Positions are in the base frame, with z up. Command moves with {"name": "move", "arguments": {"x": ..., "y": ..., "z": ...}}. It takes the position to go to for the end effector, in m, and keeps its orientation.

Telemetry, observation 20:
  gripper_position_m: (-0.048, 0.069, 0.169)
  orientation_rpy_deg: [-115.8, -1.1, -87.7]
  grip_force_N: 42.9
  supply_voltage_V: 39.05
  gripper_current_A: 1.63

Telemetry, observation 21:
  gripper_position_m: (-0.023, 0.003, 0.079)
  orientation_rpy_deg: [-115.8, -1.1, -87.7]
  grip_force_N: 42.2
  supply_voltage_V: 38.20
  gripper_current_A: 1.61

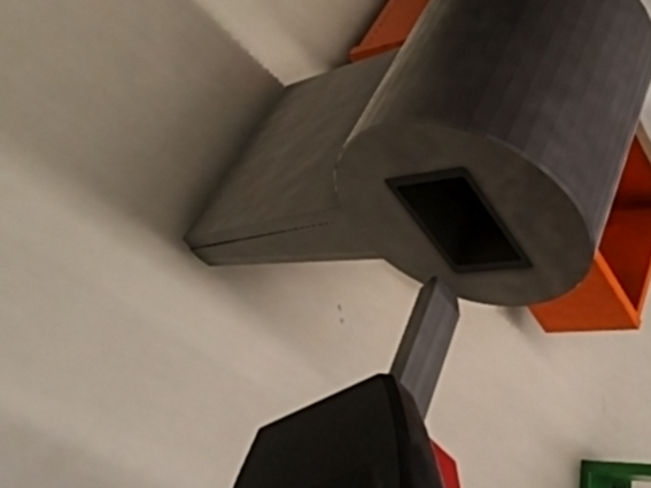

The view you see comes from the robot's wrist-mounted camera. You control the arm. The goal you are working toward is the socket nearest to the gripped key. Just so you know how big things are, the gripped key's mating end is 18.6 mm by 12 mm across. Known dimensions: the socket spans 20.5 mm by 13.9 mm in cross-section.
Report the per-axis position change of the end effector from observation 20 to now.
(0.025, -0.066, -0.090)

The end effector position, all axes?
(-0.023, 0.003, 0.079)
